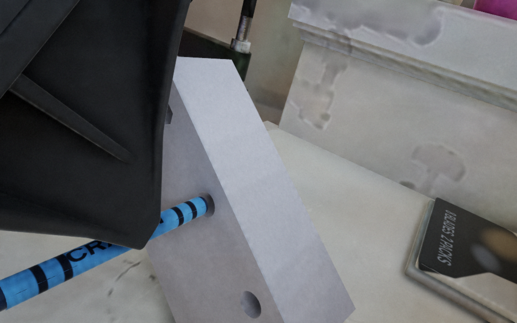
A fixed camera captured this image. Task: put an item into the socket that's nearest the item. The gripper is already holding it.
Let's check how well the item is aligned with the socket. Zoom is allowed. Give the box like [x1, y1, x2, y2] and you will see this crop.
[150, 150, 250, 250]
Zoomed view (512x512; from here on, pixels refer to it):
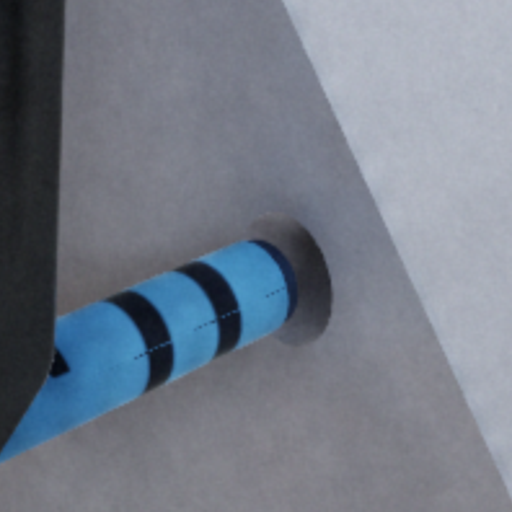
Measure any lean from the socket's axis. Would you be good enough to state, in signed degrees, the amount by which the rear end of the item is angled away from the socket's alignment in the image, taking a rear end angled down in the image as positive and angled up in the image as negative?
+4°
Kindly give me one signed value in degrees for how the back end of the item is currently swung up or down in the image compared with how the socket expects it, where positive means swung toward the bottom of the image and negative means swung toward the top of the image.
+4°
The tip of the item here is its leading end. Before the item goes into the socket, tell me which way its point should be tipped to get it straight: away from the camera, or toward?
Toward
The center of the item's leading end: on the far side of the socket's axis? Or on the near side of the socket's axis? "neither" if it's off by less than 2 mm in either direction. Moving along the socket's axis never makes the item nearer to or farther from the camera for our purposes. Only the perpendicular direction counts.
neither
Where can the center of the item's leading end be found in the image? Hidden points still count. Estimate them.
(269, 280)
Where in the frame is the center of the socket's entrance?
(284, 279)
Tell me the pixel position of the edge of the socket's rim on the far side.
(244, 293)
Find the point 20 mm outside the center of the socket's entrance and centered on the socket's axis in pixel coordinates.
(82, 348)
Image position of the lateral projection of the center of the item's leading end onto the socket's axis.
(267, 285)
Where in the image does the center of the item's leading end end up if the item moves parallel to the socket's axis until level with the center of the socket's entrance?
(286, 274)
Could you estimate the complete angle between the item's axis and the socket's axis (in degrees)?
5
